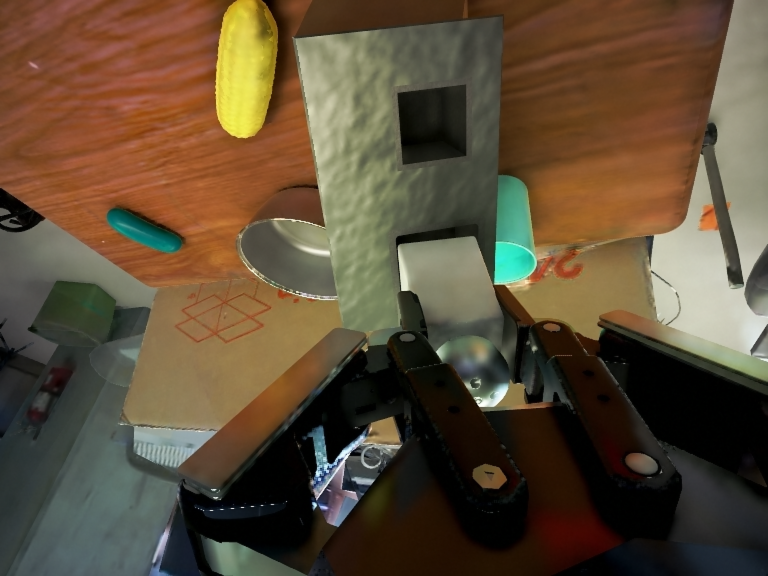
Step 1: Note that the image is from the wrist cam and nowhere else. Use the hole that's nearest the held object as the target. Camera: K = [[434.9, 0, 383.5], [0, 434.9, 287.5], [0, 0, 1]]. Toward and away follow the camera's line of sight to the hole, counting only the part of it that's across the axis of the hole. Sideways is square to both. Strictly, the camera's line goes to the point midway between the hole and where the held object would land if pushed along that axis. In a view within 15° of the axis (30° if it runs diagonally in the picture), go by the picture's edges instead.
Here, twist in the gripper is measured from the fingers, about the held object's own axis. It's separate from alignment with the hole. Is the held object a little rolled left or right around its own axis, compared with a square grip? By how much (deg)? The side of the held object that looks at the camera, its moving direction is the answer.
Left, 3°
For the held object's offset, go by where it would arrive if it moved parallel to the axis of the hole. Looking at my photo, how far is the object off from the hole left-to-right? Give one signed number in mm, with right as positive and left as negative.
-1.8 mm
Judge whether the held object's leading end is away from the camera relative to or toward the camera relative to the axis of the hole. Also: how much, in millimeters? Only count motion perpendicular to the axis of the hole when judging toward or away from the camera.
0.0 mm
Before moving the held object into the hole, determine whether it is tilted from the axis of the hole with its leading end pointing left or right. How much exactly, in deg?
Right, 8°
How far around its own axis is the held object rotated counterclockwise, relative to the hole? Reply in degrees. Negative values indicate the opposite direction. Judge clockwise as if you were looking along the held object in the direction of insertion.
0
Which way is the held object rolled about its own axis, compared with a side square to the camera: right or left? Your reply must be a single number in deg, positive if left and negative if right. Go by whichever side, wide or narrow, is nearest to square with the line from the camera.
-13
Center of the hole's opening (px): [438, 267]
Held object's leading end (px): [437, 272]
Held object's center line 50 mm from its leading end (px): [459, 341]
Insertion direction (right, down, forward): [-0.17, -0.47, 0.86]
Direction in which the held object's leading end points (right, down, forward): [-0.05, -0.53, 0.84]
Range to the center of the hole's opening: 20.6 cm
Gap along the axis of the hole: 3.2 mm
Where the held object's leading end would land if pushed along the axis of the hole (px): [435, 269]
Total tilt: 8°
